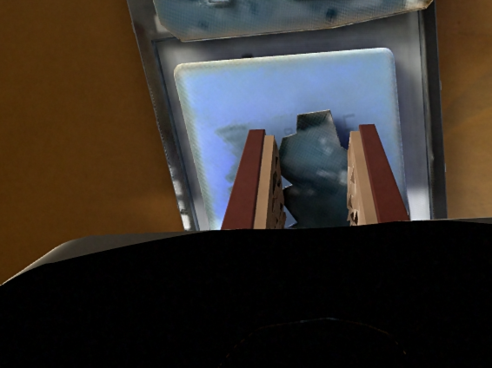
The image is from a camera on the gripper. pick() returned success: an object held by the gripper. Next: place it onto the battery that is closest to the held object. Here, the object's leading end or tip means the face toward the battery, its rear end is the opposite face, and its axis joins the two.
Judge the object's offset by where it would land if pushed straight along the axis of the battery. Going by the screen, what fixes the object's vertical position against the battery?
Bring it higher

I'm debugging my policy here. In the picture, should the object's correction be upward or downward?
Upward

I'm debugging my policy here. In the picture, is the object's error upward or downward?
Downward

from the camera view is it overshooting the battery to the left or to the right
to the right

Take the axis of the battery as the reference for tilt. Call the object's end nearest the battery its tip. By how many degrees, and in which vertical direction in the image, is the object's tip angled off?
8° down

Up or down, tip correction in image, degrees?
Up 8°

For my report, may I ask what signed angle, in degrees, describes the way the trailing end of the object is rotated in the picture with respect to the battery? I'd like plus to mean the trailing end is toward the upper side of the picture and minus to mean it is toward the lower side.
+8°
